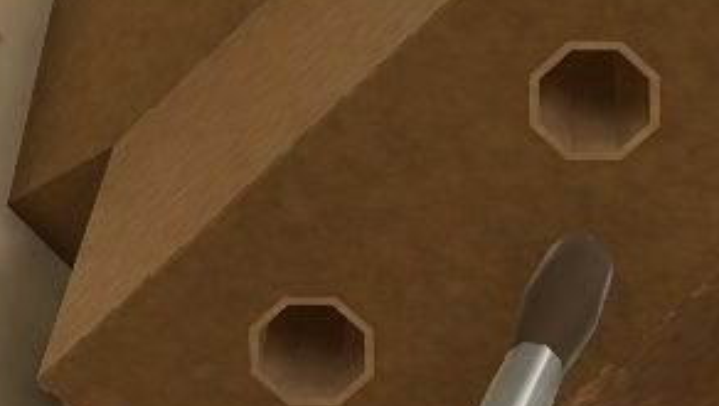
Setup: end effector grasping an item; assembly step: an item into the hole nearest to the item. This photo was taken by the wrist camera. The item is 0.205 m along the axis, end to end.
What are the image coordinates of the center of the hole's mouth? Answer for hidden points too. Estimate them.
[594, 101]
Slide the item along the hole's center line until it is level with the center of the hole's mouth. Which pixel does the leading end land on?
[591, 102]
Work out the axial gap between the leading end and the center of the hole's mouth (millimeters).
26.6
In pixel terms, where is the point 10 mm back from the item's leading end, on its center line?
[561, 305]
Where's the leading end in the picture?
[592, 236]
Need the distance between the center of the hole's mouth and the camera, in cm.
26.5 cm
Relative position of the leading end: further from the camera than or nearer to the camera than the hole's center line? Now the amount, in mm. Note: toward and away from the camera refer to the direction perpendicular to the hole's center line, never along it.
0.1 mm further
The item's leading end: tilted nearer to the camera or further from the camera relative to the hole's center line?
nearer
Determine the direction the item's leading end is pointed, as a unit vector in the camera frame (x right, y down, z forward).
[0.29, -0.53, 0.79]
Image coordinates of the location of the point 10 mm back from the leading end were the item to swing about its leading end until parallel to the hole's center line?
[593, 293]
